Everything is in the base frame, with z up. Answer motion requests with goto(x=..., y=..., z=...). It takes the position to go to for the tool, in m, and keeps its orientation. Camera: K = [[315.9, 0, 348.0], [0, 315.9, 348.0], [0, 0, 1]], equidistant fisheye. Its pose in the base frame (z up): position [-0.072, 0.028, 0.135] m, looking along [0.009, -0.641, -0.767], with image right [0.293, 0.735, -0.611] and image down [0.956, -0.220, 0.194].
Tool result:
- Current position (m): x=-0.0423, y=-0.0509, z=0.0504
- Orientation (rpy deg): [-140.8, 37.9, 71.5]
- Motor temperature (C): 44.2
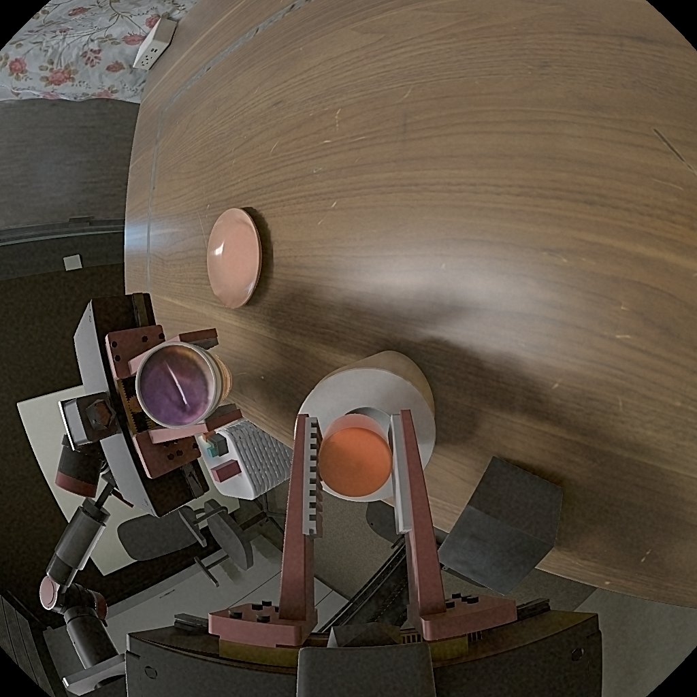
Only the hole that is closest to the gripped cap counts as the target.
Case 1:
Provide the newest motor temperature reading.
44.2 C

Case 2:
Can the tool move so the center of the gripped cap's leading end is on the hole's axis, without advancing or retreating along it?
goto(x=-0.0380, y=-0.0472, z=0.0474)
